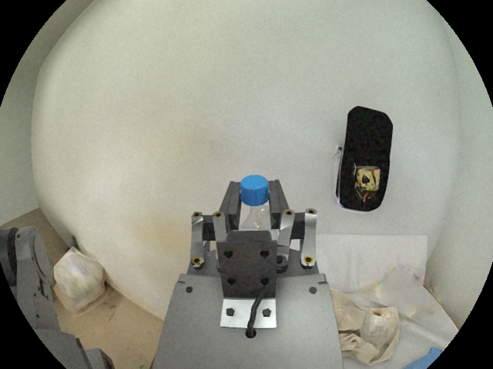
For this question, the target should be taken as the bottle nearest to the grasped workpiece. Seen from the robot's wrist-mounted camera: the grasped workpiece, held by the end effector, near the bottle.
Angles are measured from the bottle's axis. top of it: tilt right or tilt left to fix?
right
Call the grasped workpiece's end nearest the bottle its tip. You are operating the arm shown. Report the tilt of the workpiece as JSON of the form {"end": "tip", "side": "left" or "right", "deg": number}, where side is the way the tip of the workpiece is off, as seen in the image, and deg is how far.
{"end": "tip", "side": "right", "deg": 7}
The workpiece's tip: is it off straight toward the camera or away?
Away, by 22°.
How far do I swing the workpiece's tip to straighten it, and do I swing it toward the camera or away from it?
22°, toward the camera
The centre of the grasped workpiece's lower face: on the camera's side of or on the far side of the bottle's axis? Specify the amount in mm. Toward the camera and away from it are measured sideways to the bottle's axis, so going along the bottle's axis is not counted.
Unclear from this view: somewhere between 4.0 mm to the far side and 17.0 mm to the far side. I'd look again from closer, or from another side.
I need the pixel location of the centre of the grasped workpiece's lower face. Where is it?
(254, 196)
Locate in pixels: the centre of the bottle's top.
(261, 205)
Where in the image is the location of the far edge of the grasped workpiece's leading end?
(255, 188)
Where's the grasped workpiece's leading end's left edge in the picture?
(240, 196)
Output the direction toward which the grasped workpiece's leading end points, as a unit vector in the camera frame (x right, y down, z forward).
[0.07, 0.82, 0.57]
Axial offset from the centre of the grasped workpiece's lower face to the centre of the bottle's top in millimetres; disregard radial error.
7.5 mm
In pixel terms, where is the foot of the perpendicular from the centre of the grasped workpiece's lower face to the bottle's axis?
(262, 199)
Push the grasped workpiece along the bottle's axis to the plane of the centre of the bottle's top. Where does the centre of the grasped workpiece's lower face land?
(254, 202)
